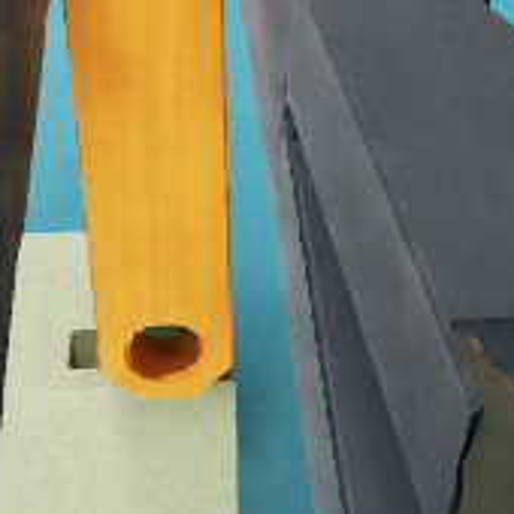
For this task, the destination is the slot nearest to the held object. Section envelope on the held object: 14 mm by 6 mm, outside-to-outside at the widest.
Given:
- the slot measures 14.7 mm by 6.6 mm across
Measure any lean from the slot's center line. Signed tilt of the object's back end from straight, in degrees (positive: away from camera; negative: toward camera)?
-7.3°

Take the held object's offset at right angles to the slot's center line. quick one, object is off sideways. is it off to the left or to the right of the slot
to the right

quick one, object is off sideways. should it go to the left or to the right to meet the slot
to the left

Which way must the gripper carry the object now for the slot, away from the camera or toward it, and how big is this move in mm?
Away from the camera, 7.8 mm.

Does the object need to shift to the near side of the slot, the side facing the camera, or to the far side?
far

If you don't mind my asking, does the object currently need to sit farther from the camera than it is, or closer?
farther
